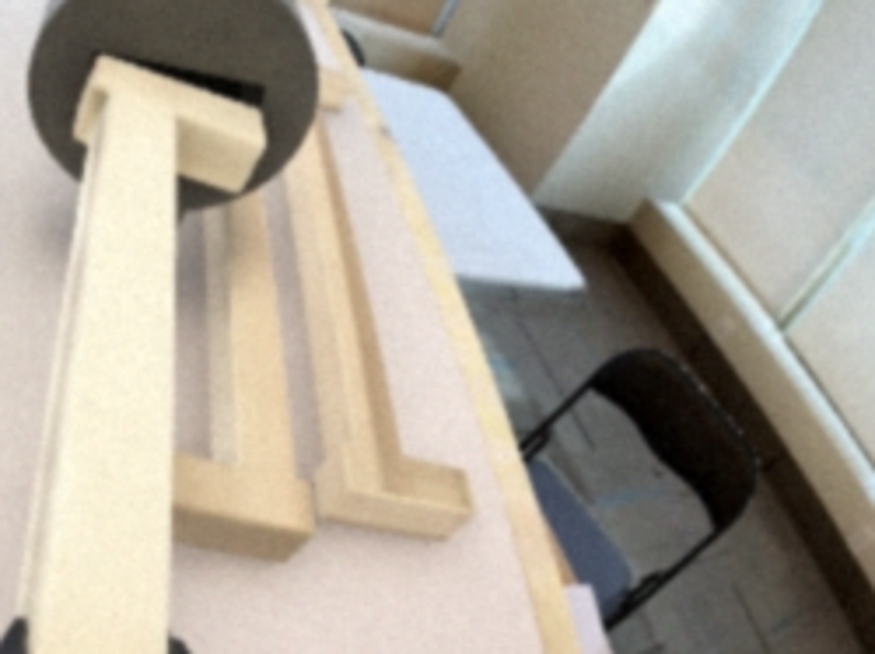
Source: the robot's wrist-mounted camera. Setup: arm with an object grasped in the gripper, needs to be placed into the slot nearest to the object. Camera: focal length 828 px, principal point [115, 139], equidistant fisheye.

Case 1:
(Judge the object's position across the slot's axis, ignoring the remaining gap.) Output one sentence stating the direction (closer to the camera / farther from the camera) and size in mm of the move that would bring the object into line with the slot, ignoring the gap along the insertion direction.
Move it 2.3 mm closer to the camera.

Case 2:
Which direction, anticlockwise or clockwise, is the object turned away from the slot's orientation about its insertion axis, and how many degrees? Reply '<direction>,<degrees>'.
clockwise,8.3
